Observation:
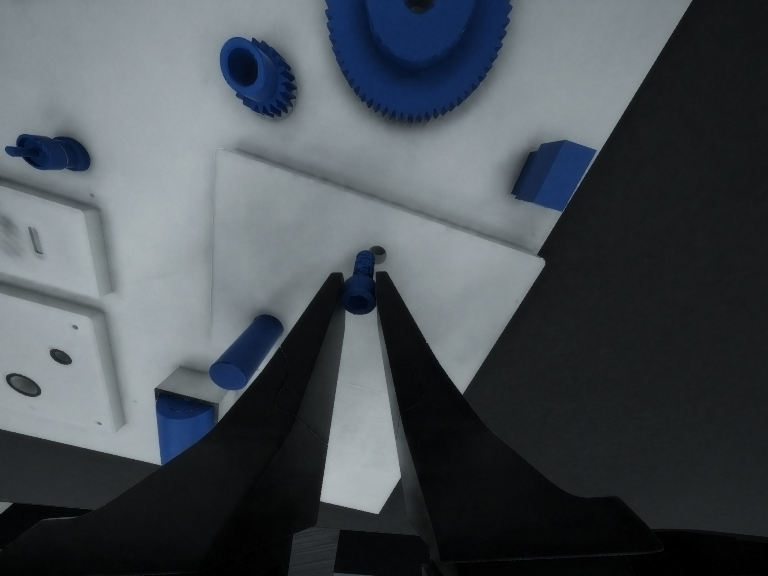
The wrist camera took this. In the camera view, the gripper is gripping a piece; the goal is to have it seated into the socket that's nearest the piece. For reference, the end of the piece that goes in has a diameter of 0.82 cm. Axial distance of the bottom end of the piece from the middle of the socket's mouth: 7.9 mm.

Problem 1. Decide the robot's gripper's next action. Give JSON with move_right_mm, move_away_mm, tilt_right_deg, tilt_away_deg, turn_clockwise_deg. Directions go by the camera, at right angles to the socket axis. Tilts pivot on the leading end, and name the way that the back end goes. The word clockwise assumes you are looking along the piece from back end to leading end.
{"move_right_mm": 4.5, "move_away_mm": 0.2, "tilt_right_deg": -5, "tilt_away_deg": -14, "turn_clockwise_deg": 0}

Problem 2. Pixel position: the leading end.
(365, 257)

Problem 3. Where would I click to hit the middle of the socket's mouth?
(376, 255)

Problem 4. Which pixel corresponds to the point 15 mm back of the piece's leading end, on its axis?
(362, 278)

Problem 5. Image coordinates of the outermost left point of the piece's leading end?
(356, 255)

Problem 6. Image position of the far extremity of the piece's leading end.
(363, 264)

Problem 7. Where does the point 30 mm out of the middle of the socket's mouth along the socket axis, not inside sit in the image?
(371, 280)

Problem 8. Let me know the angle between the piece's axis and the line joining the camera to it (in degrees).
33 degrees

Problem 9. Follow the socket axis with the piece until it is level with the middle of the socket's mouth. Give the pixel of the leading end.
(367, 252)
